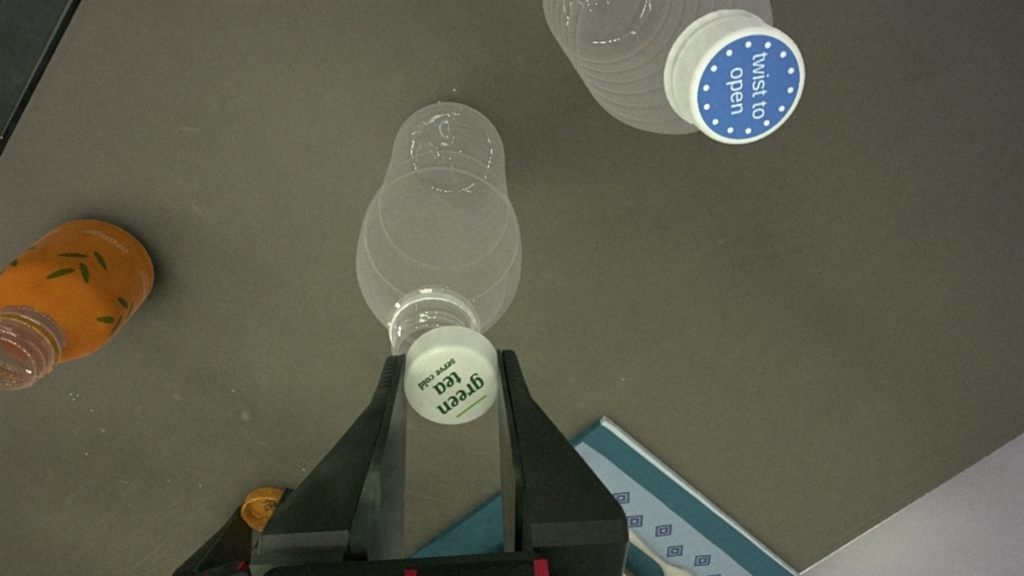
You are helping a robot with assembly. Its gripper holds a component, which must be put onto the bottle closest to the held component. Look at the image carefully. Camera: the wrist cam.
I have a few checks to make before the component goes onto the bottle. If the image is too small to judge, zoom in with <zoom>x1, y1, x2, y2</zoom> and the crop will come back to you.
<zoom>370, 280, 570, 480</zoom>
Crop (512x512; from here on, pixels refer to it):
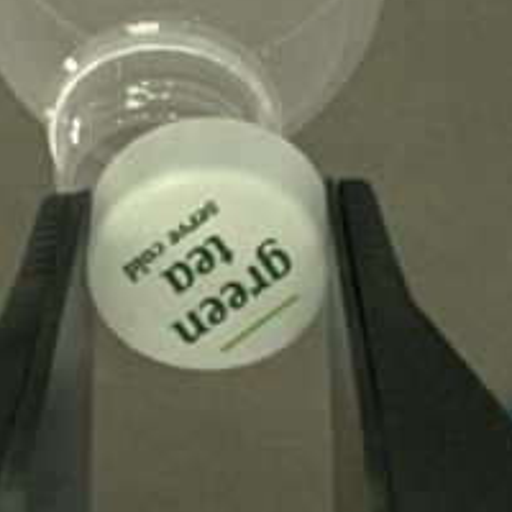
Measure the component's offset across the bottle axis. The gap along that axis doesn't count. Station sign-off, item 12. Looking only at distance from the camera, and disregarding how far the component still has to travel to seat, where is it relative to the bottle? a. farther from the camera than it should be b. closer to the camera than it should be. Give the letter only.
a
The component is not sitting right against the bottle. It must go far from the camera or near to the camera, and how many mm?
Near to the camera, by 3 mm.
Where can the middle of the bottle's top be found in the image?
[158, 195]
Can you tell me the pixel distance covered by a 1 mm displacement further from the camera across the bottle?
6.3
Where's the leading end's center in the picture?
[210, 220]
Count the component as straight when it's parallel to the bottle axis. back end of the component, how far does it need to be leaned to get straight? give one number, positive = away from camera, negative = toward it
+5°
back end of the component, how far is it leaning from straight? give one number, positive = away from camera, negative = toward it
-5°
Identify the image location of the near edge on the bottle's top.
[162, 113]
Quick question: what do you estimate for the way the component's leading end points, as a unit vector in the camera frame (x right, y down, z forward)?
[-0.07, -0.43, 0.90]
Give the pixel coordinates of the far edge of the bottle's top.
[154, 272]
